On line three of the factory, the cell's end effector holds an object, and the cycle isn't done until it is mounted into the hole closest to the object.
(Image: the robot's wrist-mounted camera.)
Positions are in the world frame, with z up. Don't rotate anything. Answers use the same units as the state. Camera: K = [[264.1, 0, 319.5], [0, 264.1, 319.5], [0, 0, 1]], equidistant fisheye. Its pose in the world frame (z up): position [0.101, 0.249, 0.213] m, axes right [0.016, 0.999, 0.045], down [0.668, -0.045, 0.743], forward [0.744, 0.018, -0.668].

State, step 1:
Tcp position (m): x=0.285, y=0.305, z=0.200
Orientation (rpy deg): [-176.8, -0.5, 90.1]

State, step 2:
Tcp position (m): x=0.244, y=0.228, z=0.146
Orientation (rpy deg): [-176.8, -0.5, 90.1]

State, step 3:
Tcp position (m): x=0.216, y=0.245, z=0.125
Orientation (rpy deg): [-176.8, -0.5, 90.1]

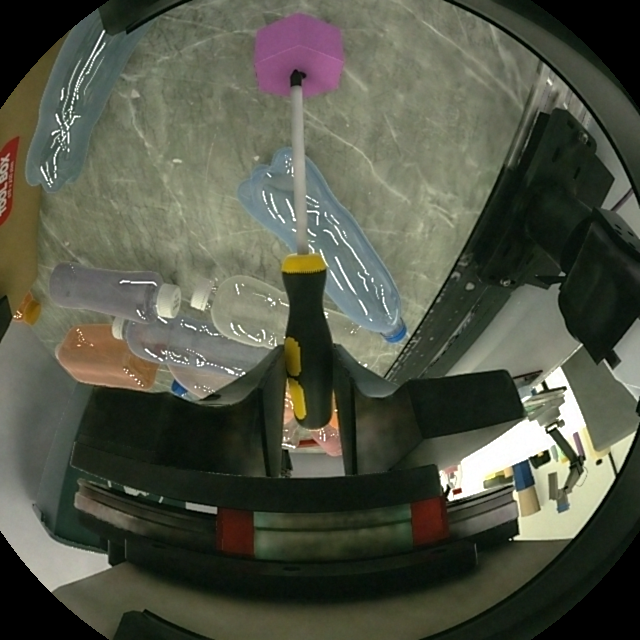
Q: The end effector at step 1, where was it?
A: x=0.285, y=0.305, z=0.200
